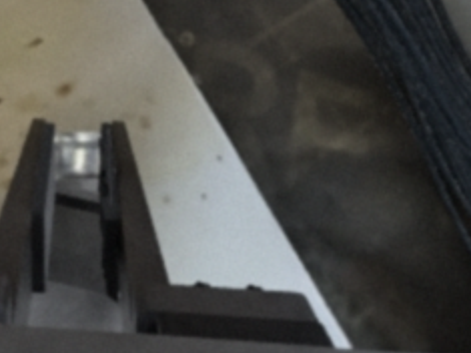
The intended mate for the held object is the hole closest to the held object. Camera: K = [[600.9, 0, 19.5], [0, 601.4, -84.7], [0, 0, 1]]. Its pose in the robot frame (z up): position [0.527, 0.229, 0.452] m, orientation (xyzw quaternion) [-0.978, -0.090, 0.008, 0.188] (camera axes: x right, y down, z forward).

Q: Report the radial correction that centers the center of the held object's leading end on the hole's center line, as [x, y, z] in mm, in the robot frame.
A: [0.1, 0.0, 0.1]
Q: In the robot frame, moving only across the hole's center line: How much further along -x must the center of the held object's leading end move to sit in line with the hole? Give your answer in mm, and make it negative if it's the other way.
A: -0.1
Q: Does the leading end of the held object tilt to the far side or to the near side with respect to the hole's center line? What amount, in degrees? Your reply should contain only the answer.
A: far side, 2°
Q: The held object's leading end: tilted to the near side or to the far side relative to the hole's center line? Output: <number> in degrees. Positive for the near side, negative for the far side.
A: -2
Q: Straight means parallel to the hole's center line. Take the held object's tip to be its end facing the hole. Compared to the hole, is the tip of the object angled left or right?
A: Right.
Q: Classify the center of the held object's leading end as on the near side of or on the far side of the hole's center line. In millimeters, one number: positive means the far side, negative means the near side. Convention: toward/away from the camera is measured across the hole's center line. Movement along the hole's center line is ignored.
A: 0.0
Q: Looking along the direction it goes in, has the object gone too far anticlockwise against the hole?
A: Yes
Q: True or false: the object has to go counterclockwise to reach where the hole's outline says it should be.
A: False.
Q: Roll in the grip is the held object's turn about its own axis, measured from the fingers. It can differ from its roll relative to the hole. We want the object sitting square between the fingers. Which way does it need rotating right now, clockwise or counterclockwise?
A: It needs rotating clockwise, by 8°.
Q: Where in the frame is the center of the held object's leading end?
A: (78, 176)
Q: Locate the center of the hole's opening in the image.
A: (73, 202)
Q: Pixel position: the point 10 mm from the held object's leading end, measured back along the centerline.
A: (78, 144)
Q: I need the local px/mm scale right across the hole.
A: 3.4
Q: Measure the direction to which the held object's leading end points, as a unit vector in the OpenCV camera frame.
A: [0.01, 1.00, 0.09]
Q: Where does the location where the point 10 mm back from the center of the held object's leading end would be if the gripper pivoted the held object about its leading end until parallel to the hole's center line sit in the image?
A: (84, 144)
